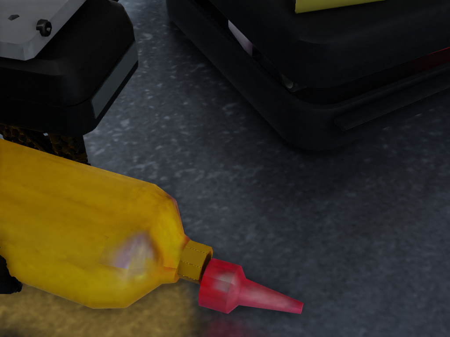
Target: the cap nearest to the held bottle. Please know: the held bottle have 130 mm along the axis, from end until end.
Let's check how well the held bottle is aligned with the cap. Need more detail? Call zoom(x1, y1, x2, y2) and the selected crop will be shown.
zoom(70, 187, 220, 337)
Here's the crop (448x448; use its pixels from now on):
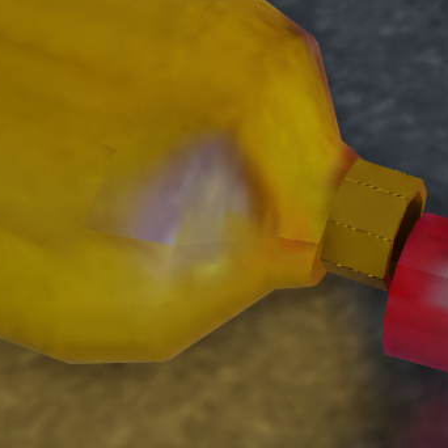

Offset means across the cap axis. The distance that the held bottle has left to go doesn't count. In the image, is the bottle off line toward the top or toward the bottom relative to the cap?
Toward the top

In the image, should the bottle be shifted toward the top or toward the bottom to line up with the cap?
Toward the bottom

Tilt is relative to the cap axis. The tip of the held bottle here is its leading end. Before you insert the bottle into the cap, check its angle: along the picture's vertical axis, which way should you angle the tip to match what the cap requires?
Up

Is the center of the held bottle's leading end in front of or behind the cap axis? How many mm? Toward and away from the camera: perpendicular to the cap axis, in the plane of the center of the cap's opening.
in front, 2.7 mm

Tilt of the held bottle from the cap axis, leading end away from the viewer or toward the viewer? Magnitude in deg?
away, 3 deg
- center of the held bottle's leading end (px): [405, 235]
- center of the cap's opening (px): [409, 283]
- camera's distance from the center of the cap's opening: 25.9 cm
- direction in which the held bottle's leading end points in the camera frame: [0.94, 0.28, -0.22]
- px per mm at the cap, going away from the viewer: 1.8
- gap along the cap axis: 1.6 mm
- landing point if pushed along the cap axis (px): [417, 239]
